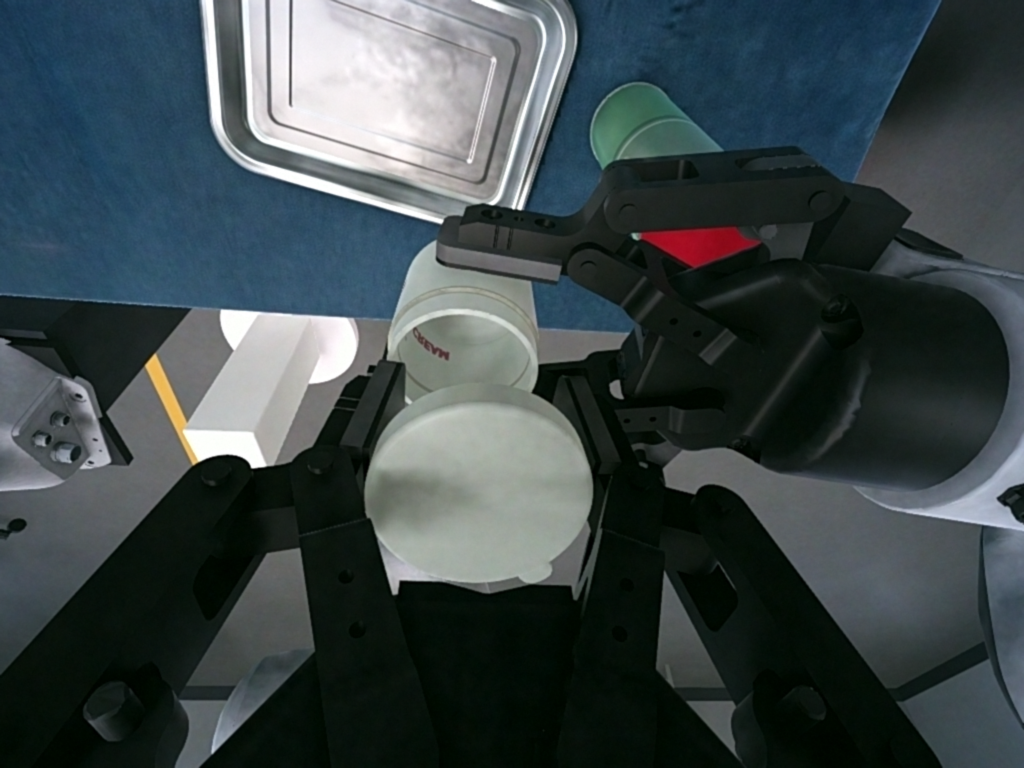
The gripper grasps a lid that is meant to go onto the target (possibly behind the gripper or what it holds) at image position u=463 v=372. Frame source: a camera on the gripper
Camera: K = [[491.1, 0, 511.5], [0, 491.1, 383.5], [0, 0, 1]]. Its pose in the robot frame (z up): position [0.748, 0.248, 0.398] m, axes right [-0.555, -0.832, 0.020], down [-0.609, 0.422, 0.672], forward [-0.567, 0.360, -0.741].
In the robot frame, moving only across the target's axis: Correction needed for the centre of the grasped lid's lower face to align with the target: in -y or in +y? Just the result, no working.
+y
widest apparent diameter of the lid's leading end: 213 px
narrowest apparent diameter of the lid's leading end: 171 px
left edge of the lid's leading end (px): (371, 473)
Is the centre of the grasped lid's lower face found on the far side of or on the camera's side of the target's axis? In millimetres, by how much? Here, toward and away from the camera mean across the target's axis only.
far side, 2.6 mm
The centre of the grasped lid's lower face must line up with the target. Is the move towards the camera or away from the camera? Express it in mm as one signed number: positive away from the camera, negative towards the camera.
-2.6
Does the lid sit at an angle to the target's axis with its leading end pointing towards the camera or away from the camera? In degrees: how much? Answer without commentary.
away, 15°
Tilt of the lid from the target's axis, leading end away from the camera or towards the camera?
away
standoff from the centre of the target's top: 36.2 mm
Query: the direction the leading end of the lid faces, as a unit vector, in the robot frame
[-0.18, 0.18, -0.97]
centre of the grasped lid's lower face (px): (480, 476)
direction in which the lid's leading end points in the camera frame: [-0.07, -0.46, 0.89]
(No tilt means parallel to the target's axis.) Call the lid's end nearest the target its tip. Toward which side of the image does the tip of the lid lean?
Left
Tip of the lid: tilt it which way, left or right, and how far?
2° to the right
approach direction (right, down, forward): [-0.02, -0.67, 0.74]
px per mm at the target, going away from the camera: 2.5
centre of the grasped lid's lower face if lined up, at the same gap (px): (455, 468)
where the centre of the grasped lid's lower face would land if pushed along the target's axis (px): (483, 380)
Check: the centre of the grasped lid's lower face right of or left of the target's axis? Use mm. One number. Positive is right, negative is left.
+6.3
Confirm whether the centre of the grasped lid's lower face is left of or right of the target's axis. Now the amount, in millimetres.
right, 6.3 mm
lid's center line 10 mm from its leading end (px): (480, 503)
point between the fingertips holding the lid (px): (480, 398)
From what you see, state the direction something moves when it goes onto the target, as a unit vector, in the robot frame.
[0.00, 0.00, -1.00]
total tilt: 15°
